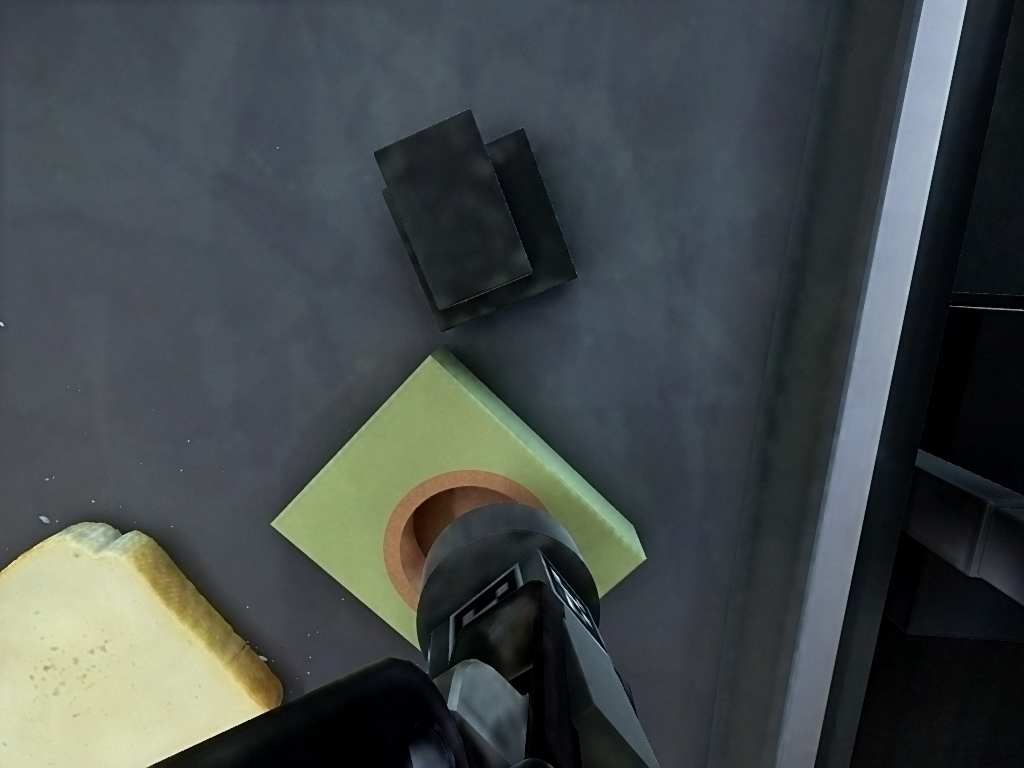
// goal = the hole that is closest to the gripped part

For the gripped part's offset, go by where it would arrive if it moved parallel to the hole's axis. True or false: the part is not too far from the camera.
True

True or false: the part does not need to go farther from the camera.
False

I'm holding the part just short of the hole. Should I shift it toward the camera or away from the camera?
I should shift it away from the camera.

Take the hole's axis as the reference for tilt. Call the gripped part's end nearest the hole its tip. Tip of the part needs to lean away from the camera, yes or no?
No

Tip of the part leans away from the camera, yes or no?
Yes

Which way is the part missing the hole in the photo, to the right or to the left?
It's missing it to the right.

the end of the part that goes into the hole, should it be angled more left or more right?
right
